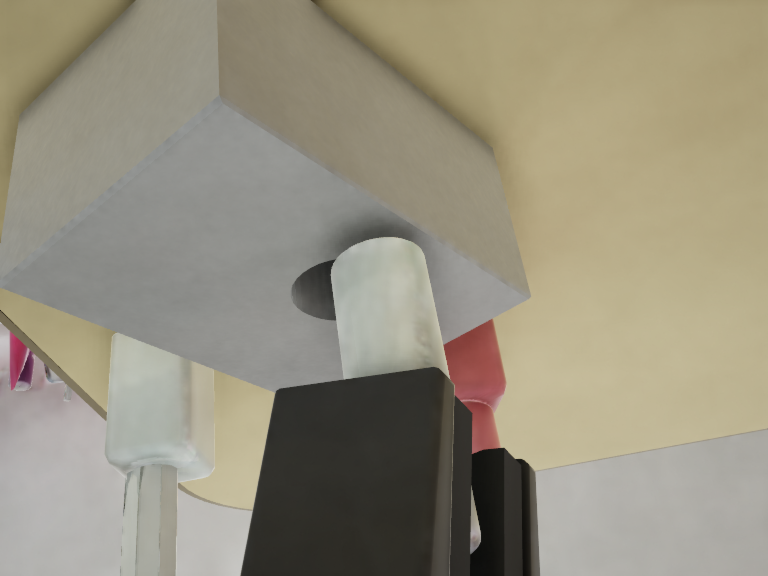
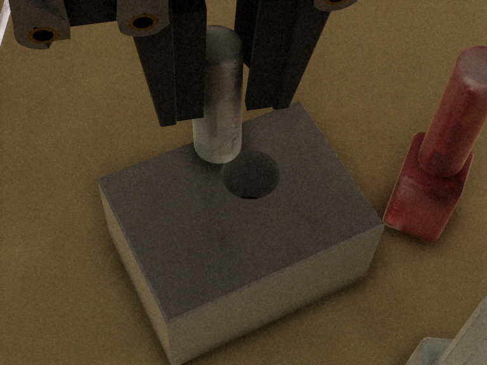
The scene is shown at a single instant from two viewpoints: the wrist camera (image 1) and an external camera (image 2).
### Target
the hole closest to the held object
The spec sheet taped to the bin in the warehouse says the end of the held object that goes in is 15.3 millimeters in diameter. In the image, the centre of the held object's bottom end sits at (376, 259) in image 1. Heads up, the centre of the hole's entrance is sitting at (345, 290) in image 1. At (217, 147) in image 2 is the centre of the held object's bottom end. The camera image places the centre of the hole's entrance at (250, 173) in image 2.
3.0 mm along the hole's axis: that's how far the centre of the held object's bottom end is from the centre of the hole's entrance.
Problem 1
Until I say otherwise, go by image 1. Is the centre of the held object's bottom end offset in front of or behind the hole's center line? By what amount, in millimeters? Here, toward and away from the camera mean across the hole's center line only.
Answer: 11.8 mm in front
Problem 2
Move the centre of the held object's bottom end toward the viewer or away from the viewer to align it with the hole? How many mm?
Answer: 11.8 mm away
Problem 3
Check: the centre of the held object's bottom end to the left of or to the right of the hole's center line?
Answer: Right
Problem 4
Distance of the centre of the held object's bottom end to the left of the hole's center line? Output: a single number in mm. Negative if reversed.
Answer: -5.7
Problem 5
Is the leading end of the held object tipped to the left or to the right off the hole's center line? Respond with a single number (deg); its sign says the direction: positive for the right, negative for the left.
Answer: -2
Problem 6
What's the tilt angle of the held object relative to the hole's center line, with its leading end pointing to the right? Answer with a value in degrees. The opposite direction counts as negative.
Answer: -2
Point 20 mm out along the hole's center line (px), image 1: (357, 395)
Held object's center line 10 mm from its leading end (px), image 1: (386, 312)
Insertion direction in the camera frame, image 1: [-0.12, -0.82, 0.56]
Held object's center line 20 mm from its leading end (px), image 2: (218, 106)
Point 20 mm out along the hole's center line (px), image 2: (253, 136)
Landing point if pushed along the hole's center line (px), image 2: (217, 152)
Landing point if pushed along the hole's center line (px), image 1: (374, 244)
